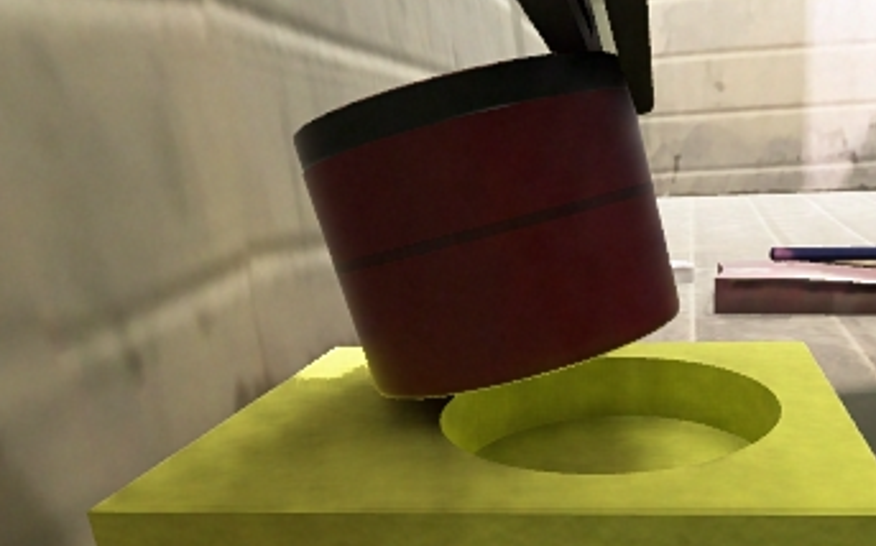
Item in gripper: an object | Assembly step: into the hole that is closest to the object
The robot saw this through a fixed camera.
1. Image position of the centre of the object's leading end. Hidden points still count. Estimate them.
[530, 347]
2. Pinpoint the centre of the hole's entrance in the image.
[610, 403]
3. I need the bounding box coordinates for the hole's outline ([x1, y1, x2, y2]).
[440, 357, 780, 474]
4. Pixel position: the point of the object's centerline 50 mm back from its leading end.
[462, 105]
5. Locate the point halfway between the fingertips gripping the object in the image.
[625, 107]
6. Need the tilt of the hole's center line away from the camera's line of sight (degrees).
70°
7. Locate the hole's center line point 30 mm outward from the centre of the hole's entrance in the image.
[605, 255]
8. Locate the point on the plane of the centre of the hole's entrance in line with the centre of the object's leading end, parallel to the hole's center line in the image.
[533, 388]
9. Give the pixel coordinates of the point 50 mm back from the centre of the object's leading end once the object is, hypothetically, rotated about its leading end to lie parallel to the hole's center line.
[513, 96]
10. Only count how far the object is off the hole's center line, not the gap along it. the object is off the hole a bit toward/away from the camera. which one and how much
away, 12.5 mm
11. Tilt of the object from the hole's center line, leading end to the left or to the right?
right
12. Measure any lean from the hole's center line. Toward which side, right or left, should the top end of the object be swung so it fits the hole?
right
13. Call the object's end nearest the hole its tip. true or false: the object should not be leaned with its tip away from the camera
false
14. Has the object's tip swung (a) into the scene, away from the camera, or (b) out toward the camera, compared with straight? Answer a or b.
b
